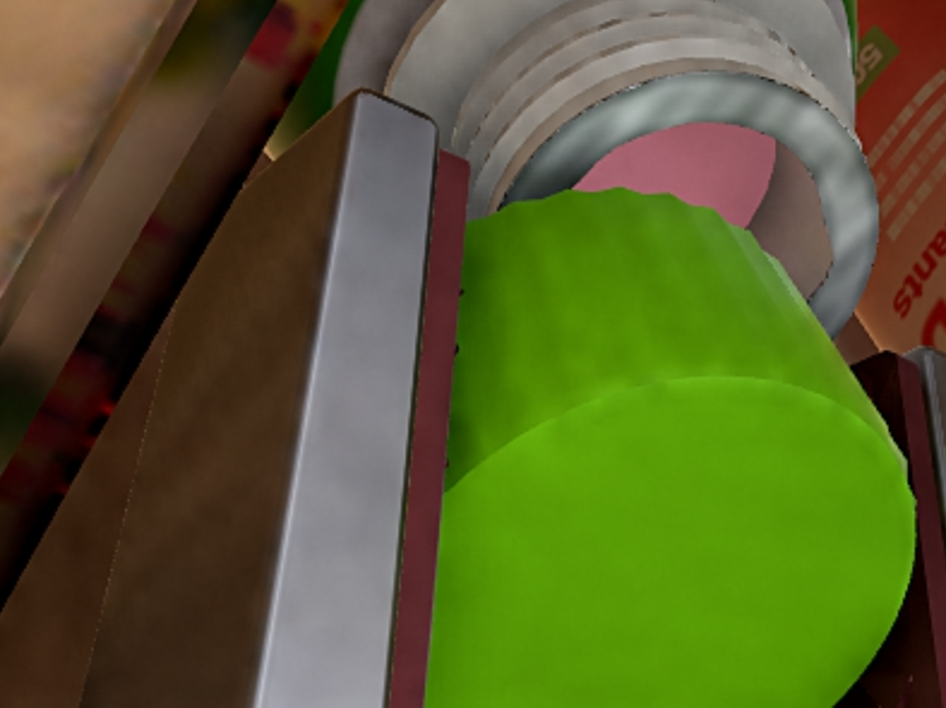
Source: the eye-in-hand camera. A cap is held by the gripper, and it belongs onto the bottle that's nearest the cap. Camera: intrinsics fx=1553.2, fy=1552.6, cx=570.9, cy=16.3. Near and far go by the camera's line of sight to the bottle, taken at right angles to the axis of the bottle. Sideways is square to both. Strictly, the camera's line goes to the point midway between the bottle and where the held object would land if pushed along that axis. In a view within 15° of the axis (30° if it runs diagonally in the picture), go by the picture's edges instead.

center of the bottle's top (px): (686, 259)
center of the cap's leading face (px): (564, 415)
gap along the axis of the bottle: 3 mm
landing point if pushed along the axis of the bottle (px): (552, 381)
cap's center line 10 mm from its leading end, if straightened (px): (605, 528)
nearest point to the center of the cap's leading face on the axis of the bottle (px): (702, 289)

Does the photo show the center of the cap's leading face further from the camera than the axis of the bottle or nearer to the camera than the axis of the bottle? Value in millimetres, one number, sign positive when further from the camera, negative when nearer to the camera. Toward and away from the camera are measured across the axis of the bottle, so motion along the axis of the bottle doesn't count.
4

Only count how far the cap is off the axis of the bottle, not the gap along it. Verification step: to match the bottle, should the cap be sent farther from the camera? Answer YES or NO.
NO

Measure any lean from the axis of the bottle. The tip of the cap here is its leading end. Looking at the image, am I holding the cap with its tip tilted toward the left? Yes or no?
Yes

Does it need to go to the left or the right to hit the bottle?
right

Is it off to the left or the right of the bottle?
left

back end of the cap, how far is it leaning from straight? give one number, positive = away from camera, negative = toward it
+3°

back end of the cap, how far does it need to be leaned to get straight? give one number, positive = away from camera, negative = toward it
-3°
